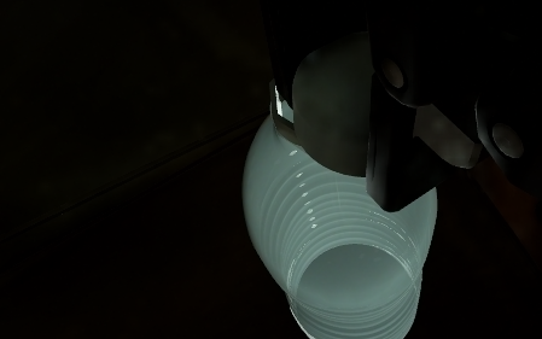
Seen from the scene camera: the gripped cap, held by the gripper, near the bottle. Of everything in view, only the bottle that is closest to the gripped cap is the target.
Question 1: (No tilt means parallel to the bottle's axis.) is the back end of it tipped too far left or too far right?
right
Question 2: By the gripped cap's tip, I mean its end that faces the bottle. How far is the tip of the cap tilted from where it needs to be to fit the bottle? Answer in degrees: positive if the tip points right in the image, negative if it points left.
-7°
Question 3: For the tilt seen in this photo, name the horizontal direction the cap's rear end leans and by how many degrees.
Right, 7°
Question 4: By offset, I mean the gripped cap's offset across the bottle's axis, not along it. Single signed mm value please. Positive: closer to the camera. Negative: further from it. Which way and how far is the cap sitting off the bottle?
12.9
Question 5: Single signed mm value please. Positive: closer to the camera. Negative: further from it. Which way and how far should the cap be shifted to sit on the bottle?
-12.9
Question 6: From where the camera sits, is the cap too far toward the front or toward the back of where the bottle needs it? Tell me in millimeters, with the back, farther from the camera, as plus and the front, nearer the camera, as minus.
-12.9 mm
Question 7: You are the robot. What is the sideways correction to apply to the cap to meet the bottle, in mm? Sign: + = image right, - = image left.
-8.7 mm
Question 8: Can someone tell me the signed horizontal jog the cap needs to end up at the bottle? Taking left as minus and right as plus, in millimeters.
-8.7 mm
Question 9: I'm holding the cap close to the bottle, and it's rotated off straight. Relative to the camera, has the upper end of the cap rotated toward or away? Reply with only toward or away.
away
